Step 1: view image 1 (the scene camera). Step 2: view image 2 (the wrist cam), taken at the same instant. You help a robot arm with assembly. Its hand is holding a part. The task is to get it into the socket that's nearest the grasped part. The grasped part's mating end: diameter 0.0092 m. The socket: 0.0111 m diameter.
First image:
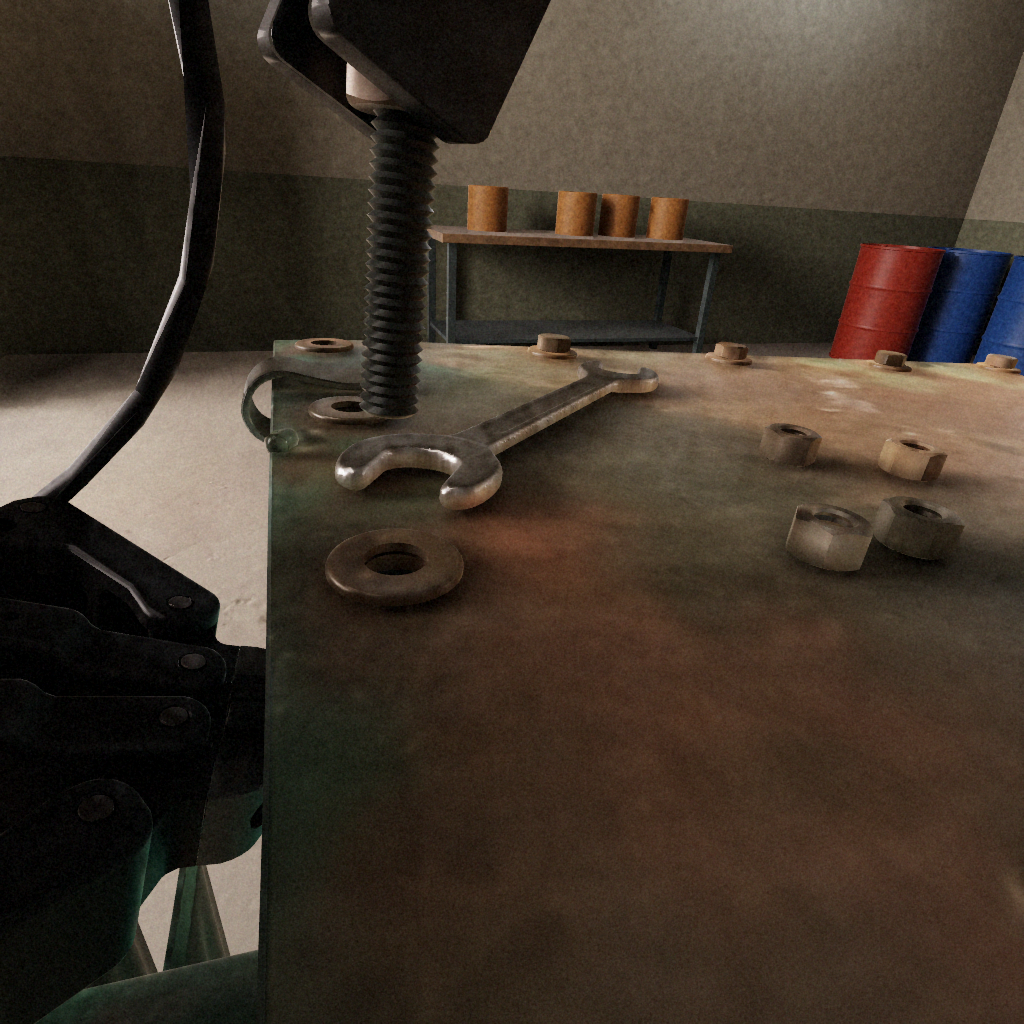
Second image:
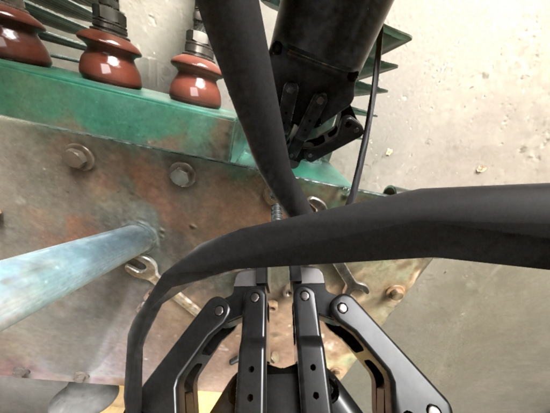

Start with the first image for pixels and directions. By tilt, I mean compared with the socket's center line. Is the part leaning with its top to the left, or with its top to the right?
Top to the right
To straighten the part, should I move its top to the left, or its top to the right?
Top to the left
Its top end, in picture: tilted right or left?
right
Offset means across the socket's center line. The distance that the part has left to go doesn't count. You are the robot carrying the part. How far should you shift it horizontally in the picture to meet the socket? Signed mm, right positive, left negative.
+1.6 mm
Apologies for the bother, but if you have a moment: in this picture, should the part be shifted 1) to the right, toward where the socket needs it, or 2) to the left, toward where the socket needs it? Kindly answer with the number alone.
1
